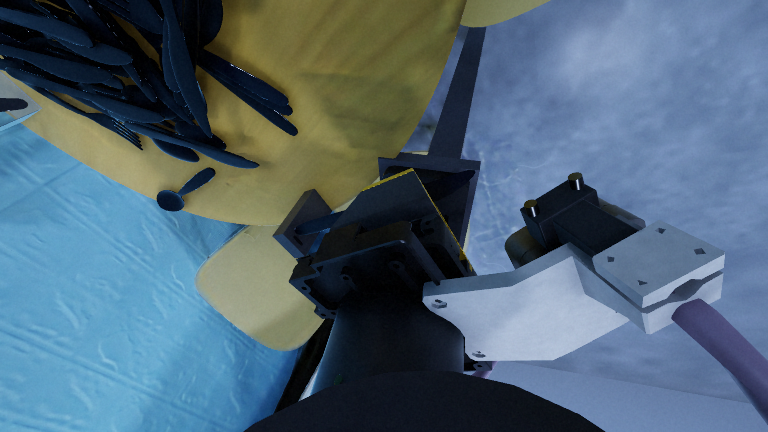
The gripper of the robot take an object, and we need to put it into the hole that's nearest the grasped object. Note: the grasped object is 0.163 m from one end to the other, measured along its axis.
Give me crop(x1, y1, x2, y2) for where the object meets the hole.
crop(260, 190, 360, 290)
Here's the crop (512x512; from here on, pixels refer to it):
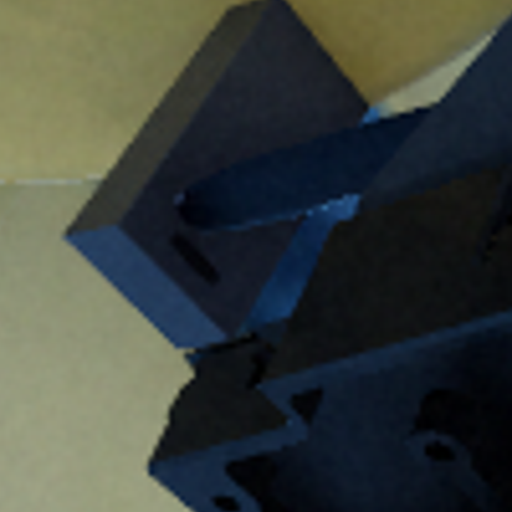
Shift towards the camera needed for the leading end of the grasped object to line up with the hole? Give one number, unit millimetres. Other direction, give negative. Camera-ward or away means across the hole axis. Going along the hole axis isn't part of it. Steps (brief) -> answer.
Leading end at (186, 215), hole at (195, 258)
Gap along the axis ≈ 0.4 mm
Pushed straight in, it lands at (185, 215)
Its miss has a component of 2.1 px towards the camera
Scale that way ≈ 4.52 px/mm
Offset = 2.1 / 4.52 = 0.5 mm
Answer: -0.5
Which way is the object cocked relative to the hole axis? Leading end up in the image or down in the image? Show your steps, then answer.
Leading end at (186, 215)
30 mm back along its center line: (312, 177)
If it were straight, that would be at (309, 190)
The difference has a component of 12.4 px up in the image
At about 6.09 px/mm, that's 12.4 / 6.09 = 2.0 mm
Its tail end leans asin(2.0 / 30) = 4° that way, so its leading end points down in the image
Answer: Down
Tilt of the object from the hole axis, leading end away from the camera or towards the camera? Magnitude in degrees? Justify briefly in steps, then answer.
If it were straight, the object would be seen about 41° from end-on
It's seen about 44° from end-on
Its tail end leans 44 - 41 = 3° away from the camera, so its leading end points towards the camera
Answer: 3 degrees towards
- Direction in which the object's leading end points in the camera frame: [-0.84, 0.23, 0.50]
